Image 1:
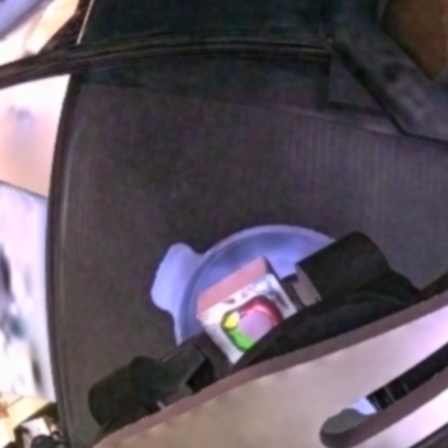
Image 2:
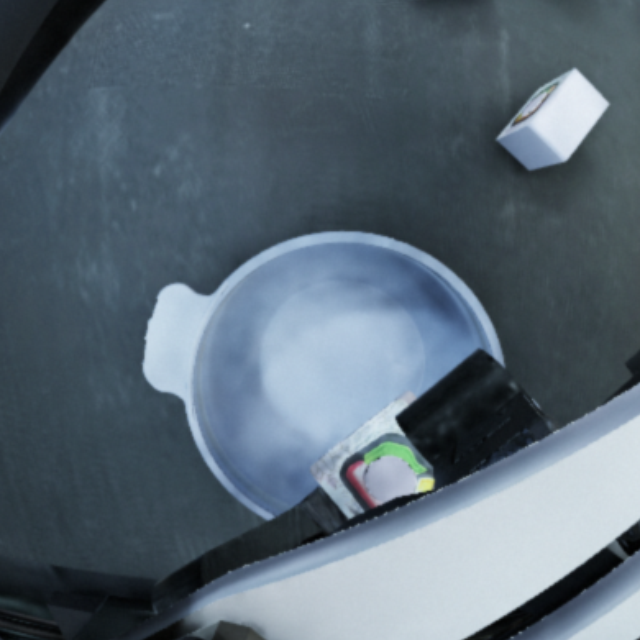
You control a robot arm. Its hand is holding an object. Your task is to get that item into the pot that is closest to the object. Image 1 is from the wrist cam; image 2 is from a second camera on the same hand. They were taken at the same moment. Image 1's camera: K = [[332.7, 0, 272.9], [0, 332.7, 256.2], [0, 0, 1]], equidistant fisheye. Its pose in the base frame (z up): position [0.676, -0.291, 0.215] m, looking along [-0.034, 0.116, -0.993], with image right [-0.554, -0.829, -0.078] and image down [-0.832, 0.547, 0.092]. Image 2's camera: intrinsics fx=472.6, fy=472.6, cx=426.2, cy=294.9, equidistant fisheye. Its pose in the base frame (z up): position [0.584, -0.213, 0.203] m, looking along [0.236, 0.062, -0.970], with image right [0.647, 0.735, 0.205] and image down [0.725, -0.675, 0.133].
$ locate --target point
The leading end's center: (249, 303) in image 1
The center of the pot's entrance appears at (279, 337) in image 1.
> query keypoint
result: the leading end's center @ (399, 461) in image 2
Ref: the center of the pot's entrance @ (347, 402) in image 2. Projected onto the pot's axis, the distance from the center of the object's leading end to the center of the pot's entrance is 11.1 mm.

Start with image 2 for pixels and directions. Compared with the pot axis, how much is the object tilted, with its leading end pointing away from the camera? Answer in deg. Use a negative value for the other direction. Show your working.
Leading end at (399, 461)
20 mm back along its center line: (391, 478)
If it were straight, that would be at (409, 490)
The difference has a component of 13.9 px nearer to the camera
At about 2.66 px/mm, that's 13.9 / 2.66 = 5.2 mm
Its back end leans asin(5.2 / 20) = 15° that way, so its leading end points further from the camera
Final answer: +15

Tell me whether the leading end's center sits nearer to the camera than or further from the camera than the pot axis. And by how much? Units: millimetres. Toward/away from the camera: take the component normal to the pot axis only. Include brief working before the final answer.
Image 2: leading end at (399, 461), pot at (347, 402)
Image 1: leading end at (249, 303), pot at (279, 337)
Let g be the gap along the axis, d the offset away from image 2's camera, and s the offset to the right in image 2
s ≈ 13.1 mm
In image 2 it looks 23.1 mm out along the axis: 0.35 g + 0.93 d - 0.1 s = 23.1
In image 1 it looks -14.0 mm out along the axis: 0.33 g - 0.92 d + 0.2 s = -14.0
Solving: g = 11.1 mm, d = 22.1 mm
Final answer: further, 22.1 mm

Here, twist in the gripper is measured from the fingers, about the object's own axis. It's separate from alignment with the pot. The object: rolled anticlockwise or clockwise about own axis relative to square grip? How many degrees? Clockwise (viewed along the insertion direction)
anticlockwise, 1°
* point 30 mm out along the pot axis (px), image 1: (275, 358)
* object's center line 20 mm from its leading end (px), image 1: (254, 323)
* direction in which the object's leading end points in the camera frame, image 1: [-0.16, -0.34, 0.93]
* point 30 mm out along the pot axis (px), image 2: (351, 437)
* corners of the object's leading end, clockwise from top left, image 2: (326, 452), (408, 387), (475, 468), (391, 529)
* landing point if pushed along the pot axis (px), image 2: (395, 448)
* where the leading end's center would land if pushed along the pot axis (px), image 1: (252, 298)
